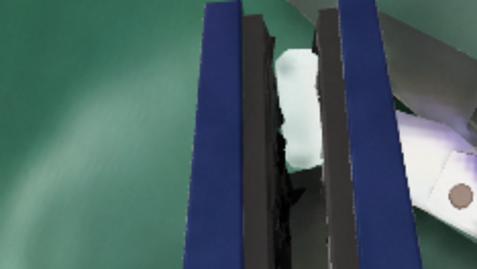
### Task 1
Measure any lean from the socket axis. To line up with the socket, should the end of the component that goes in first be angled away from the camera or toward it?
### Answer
away
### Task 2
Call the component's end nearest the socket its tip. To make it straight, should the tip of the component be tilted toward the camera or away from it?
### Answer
The tip should be tilted 13° away from the camera.
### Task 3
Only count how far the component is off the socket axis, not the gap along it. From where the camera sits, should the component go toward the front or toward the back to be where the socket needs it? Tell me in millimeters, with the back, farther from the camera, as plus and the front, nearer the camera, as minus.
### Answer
+3 mm
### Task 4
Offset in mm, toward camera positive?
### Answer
3 mm
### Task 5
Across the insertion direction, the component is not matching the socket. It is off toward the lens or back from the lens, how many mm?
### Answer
Toward the lens, 3 mm.
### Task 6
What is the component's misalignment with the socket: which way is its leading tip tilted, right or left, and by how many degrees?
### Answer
Left, 7 degrees
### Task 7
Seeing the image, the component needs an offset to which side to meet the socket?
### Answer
The left
